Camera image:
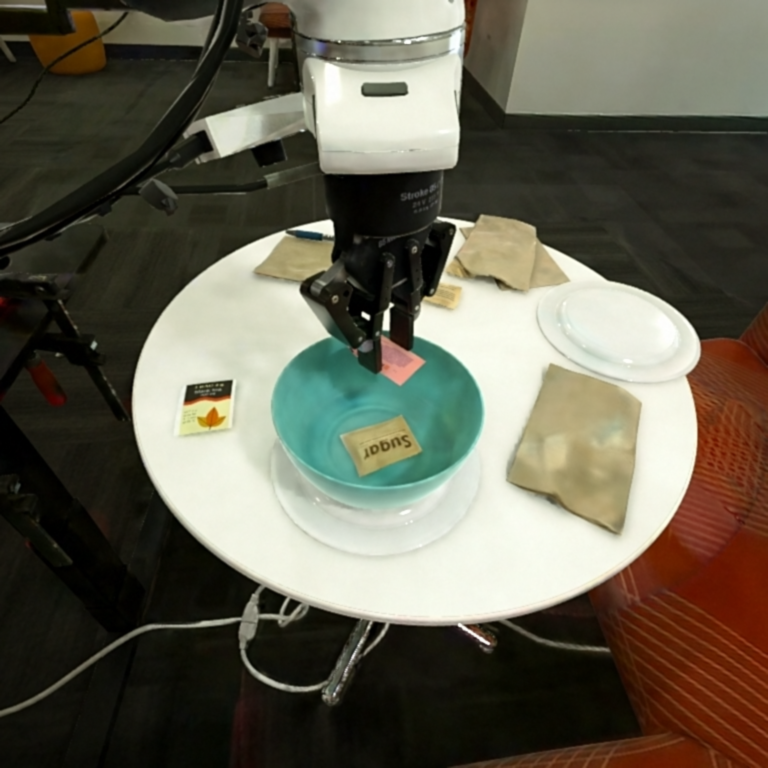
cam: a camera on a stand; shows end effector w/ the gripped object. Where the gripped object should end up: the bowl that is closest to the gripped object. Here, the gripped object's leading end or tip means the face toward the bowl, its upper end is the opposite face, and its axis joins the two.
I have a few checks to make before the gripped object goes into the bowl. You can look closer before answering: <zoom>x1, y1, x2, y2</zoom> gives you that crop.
<zoom>160, 180, 590, 610</zoom>
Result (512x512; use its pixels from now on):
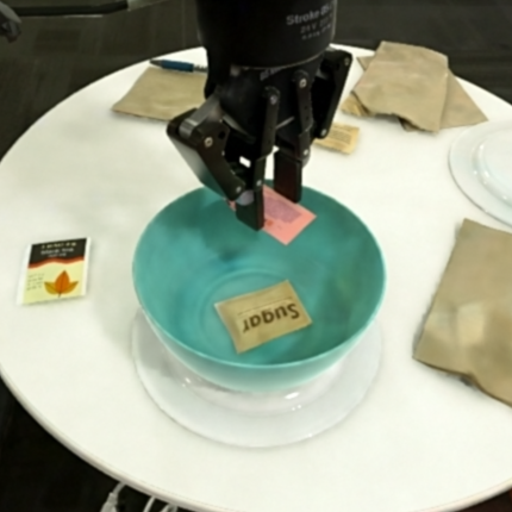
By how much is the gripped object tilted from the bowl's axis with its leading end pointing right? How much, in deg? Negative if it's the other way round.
0
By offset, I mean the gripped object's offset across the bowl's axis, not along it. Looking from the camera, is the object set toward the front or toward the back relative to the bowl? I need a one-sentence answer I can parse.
It is set toward the back.
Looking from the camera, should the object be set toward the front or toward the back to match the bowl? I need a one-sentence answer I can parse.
It should be set toward the front.
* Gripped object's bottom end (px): (269, 214)
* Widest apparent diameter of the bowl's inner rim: 249 px
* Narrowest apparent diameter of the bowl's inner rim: 184 px
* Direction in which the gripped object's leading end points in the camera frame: [-0.03, 0.69, 0.72]
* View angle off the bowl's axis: 42°
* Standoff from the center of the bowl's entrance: 10 mm
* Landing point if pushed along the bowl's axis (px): (269, 224)
